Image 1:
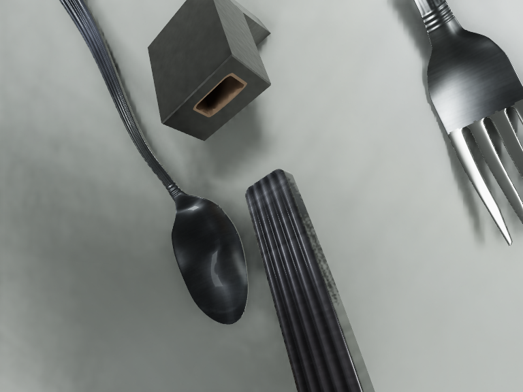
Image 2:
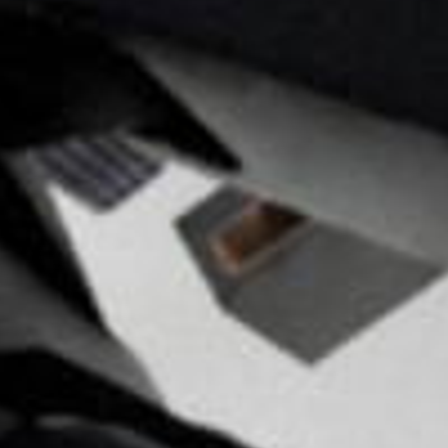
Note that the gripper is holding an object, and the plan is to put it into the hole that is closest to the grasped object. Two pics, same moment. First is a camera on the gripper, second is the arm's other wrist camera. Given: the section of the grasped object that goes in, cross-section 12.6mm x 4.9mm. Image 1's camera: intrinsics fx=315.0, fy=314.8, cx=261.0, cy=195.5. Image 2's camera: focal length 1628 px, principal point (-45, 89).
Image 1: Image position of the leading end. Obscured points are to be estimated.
(266, 180)

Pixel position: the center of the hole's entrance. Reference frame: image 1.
(219, 96)

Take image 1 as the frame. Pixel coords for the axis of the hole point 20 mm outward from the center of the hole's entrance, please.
(236, 154)

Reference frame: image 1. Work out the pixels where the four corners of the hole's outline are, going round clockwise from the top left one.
(194, 107), (229, 74), (245, 85), (211, 116)

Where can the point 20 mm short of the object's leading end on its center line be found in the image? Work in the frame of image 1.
(293, 265)

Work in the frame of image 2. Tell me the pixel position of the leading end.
(129, 180)

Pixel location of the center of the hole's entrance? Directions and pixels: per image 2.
(265, 224)

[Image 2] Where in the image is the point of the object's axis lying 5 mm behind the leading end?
(111, 166)

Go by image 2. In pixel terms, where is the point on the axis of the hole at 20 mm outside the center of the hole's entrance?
(205, 176)

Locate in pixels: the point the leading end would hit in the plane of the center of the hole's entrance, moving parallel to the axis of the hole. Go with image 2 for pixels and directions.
(231, 255)

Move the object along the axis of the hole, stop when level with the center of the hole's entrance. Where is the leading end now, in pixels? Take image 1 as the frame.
(233, 80)

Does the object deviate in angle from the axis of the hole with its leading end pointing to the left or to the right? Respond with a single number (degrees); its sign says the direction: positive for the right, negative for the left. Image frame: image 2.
-1

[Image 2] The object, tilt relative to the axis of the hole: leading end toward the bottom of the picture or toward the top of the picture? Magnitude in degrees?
Down, 1°

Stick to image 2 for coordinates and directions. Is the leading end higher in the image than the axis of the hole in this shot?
No

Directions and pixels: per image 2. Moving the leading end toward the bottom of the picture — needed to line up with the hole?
No

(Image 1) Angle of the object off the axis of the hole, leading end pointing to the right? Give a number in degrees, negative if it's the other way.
+1

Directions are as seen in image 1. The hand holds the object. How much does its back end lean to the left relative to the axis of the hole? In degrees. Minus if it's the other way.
+1
